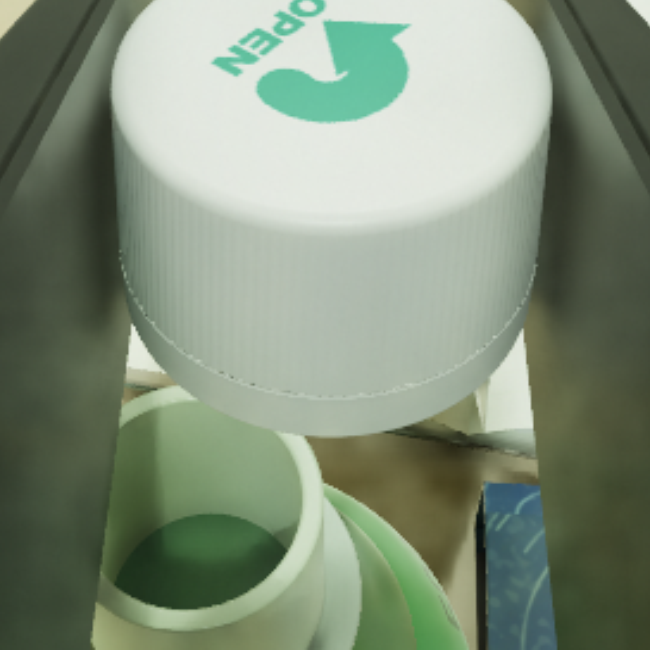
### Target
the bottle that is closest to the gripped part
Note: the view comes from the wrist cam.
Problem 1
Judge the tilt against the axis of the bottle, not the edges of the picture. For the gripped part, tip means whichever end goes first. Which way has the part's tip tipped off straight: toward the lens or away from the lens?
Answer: Toward the lens, by 5°.

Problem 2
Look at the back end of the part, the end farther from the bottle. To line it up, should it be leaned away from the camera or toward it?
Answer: Toward it

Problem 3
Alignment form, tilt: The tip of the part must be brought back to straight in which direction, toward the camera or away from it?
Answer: The tip must be brought back 5° away from the camera.

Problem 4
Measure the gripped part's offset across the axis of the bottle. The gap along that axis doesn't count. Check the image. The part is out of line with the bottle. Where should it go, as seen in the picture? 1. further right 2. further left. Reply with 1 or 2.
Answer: 2

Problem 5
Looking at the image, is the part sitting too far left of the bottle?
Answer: No

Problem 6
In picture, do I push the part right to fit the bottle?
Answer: No
